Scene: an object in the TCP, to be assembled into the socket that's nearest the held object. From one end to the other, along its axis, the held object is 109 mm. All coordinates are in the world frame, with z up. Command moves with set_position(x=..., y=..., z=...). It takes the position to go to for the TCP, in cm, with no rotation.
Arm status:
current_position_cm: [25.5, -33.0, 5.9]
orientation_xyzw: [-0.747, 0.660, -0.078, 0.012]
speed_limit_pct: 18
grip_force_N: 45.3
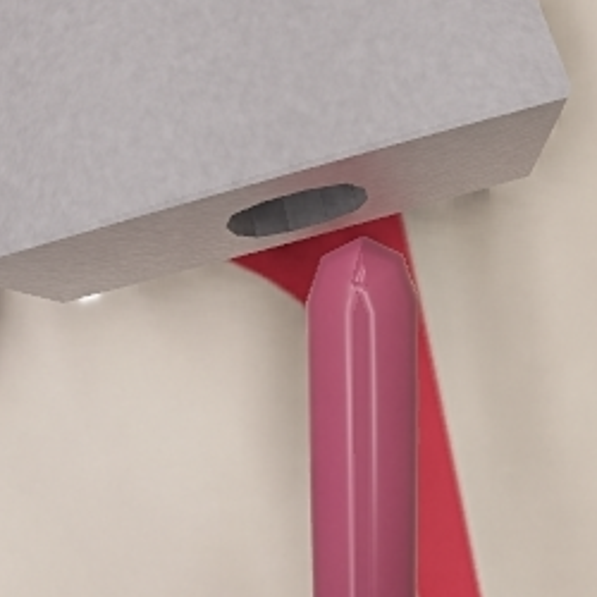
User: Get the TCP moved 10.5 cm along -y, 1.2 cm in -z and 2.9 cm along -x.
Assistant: set_position(x=22.6, y=-43.5, z=4.7)
